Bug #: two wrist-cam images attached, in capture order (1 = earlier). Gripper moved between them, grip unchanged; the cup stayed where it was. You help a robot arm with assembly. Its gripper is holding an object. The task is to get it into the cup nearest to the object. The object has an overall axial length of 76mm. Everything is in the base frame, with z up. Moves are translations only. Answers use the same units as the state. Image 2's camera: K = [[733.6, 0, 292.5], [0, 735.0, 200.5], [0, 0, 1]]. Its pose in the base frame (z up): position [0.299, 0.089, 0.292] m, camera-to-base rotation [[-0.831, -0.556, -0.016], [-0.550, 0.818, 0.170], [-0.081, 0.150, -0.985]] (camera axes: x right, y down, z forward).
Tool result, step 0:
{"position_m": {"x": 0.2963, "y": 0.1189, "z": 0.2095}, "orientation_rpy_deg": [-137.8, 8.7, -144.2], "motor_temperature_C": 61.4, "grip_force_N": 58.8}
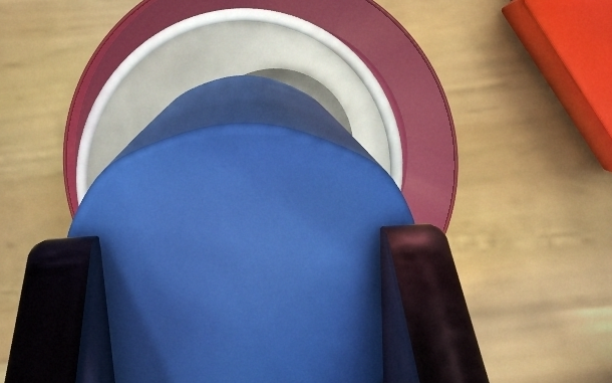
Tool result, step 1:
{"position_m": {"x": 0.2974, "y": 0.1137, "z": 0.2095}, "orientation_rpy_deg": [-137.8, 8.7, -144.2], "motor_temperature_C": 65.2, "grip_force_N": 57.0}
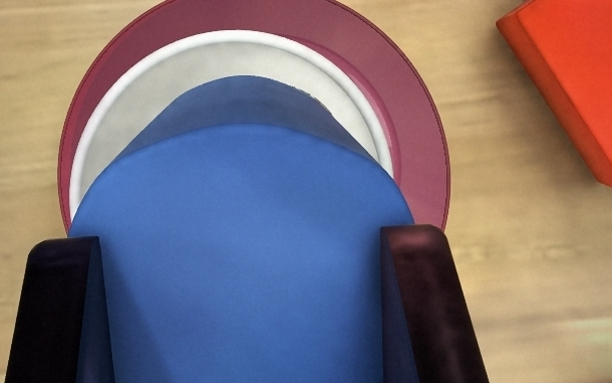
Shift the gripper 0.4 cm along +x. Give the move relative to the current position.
{"x": 0.0040, "y": 0.0000, "z": 0.0000}
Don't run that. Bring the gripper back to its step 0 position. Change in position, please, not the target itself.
{"x": -0.0011, "y": 0.0052, "z": 0.0000}
